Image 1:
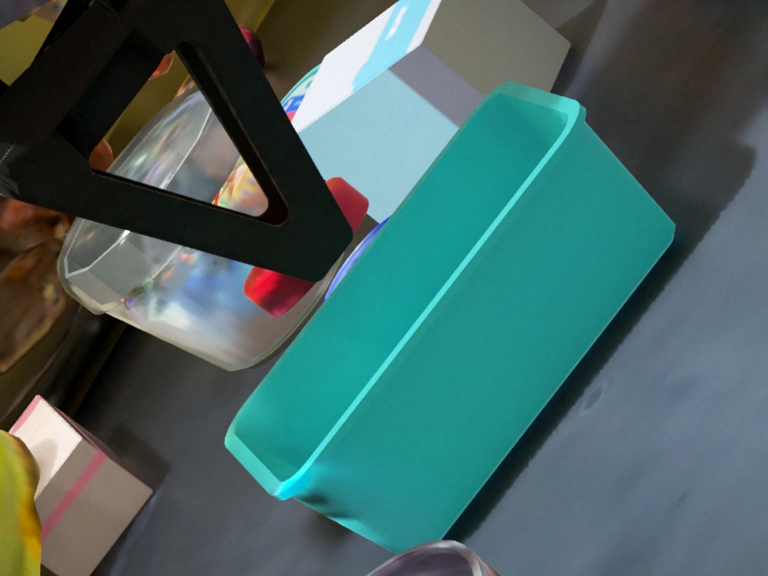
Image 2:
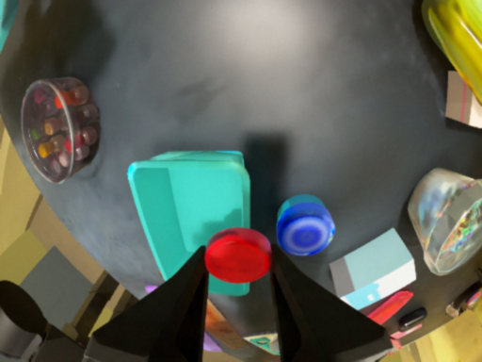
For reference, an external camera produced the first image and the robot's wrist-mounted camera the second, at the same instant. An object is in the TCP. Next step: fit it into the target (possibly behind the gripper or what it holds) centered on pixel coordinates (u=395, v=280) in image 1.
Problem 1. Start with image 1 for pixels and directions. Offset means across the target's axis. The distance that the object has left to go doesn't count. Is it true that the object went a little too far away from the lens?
Yes
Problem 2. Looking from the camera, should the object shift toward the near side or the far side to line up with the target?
Near side
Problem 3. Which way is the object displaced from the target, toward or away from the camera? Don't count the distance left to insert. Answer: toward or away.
away
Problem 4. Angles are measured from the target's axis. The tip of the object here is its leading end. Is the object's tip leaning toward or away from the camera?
It's leaning toward the camera.
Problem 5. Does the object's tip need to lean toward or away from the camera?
It needs to lean away from the camera.
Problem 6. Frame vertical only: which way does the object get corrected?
Toward the top
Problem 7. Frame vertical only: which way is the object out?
Toward the bottom
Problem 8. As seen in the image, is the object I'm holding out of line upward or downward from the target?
downward
